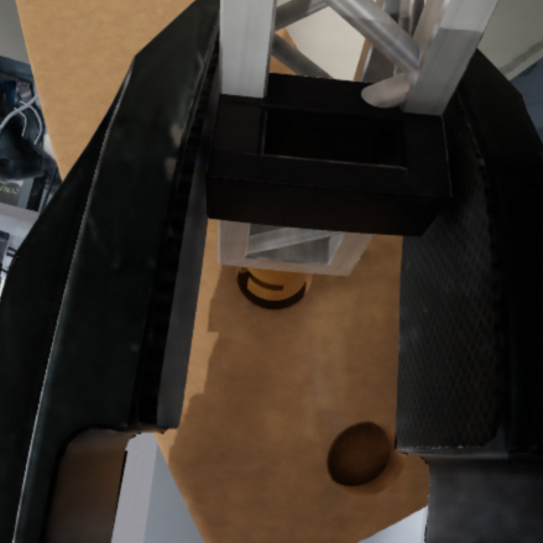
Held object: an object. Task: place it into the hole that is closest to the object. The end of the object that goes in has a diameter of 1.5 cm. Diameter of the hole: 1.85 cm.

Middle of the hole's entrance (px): (274, 272)
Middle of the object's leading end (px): (273, 269)
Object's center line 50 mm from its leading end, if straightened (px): (293, 195)
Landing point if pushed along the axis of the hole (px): (270, 279)
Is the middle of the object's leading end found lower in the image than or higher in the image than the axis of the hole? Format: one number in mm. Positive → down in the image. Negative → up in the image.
+2
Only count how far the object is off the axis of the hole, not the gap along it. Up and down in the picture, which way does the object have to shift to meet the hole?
Up
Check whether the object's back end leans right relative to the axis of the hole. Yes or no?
Yes
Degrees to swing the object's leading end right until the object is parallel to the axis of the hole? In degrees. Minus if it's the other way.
+2
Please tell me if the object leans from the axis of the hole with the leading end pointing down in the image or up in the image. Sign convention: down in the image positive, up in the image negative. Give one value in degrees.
+7
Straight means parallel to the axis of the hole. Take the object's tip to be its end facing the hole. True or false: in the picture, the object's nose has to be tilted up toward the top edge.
True
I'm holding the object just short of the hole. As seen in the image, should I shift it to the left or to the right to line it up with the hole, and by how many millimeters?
To the right, 1 mm
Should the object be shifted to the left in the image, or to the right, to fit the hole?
It should be shifted to the right.
